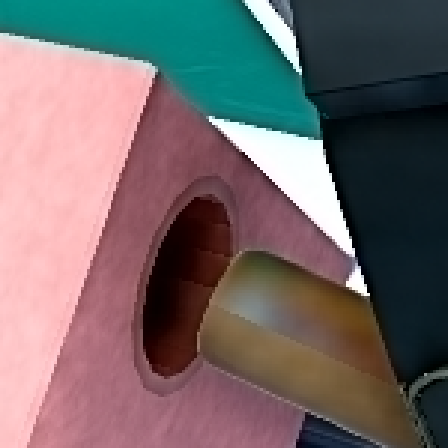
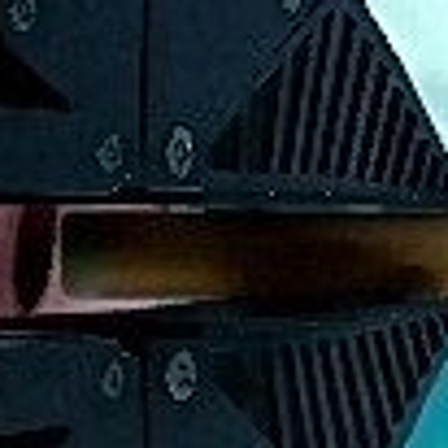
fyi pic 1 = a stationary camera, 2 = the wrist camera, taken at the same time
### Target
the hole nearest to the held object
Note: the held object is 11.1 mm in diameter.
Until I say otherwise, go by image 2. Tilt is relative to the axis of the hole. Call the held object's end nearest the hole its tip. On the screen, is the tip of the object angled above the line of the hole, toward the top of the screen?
No
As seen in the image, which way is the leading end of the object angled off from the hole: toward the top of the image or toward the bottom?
bottom
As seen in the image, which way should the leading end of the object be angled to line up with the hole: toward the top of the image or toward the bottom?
top
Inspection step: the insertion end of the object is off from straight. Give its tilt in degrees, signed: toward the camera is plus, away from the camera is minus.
13°
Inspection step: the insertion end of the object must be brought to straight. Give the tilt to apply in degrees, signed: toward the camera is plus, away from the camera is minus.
-13°
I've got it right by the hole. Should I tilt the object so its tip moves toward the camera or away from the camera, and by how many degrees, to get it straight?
Tip away from the camera, 13°
